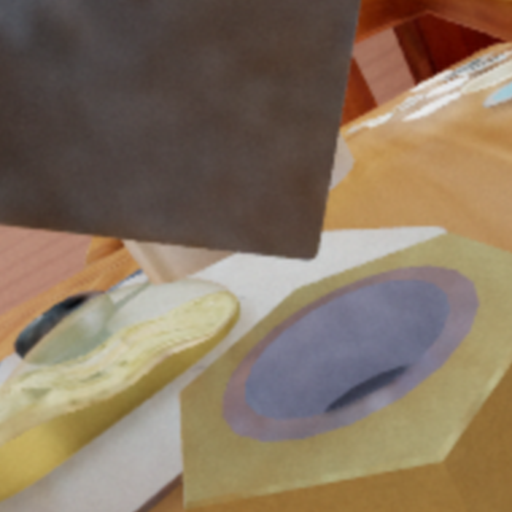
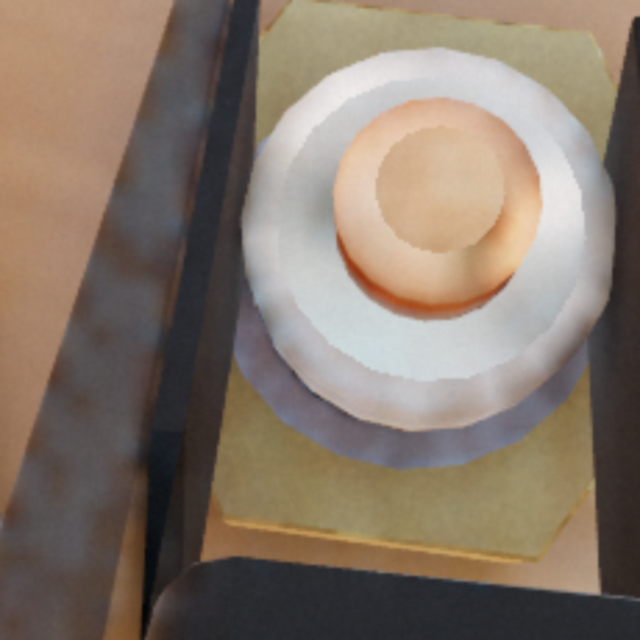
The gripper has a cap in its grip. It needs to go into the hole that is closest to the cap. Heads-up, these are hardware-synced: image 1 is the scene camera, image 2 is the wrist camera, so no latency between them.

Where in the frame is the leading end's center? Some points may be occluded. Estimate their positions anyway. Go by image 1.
(250, 218)
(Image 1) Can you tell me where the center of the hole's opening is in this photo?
(341, 341)
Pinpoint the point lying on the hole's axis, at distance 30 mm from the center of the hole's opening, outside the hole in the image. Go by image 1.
(239, 156)
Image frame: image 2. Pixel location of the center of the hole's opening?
(411, 269)
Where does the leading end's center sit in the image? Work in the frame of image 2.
(421, 260)
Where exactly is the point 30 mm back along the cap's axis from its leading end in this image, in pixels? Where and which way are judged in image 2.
(436, 203)
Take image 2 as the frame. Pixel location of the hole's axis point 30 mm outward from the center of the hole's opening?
(432, 216)
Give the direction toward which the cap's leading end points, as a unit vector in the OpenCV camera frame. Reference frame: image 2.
[0.06, 0.19, 0.98]
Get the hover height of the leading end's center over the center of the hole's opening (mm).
22.5 mm
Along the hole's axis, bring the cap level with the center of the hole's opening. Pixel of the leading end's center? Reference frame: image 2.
(406, 294)
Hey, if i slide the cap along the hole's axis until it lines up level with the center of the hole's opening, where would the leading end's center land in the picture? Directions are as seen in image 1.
(325, 350)
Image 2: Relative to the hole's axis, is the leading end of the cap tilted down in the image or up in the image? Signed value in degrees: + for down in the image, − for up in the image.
-1
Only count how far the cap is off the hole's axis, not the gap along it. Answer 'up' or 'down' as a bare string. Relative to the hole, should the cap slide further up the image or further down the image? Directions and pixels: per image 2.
up
